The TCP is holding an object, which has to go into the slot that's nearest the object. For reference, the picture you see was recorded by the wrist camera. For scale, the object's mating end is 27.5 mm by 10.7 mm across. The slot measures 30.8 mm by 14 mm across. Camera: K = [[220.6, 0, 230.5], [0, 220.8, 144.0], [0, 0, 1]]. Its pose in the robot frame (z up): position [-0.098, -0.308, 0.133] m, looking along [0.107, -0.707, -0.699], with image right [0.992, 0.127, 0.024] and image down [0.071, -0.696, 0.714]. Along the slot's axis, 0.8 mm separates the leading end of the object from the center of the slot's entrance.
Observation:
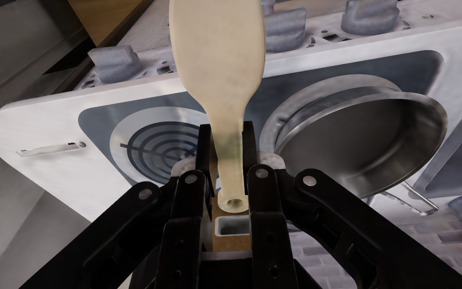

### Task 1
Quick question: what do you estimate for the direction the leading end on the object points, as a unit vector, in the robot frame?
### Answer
[0.19, -0.98, 0.06]

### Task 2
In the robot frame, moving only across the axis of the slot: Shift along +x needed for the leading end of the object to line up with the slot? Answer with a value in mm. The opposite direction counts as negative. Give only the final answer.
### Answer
0.6

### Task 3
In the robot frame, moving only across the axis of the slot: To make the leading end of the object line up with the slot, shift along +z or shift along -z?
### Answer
+z

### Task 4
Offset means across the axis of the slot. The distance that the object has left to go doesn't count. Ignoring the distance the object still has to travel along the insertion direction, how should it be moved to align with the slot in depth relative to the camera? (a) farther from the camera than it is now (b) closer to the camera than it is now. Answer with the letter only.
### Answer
b

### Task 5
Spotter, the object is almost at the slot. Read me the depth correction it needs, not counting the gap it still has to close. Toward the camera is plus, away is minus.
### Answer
+14.0 mm

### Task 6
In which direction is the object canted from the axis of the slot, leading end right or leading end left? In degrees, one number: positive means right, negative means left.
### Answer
-0.5

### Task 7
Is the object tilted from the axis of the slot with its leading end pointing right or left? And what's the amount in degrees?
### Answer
left, 0.5°

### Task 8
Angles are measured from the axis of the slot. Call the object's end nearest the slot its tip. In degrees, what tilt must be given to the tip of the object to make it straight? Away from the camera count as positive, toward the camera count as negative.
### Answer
+3.4°

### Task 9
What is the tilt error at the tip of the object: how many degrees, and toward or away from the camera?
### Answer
3.4° toward the camera

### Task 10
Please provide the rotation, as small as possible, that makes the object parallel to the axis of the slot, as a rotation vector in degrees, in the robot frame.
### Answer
[3, 1, 0]

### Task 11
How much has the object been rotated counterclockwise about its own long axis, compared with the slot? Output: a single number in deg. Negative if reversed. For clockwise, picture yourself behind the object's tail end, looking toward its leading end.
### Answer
0.7

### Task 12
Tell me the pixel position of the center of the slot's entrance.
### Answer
(237, 225)

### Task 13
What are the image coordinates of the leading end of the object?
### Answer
(236, 208)

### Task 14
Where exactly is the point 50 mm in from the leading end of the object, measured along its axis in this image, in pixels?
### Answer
(232, 167)

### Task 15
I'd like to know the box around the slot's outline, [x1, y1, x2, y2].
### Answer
[218, 216, 257, 234]

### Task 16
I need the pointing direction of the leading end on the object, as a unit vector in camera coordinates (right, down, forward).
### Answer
[0.07, 0.74, 0.67]

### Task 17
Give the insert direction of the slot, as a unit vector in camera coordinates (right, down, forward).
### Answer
[0.07, 0.70, 0.71]

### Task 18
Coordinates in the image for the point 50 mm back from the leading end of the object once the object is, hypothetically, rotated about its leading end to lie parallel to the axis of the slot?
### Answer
(231, 171)

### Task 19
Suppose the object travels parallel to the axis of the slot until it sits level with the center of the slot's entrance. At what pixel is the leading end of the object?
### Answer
(236, 208)
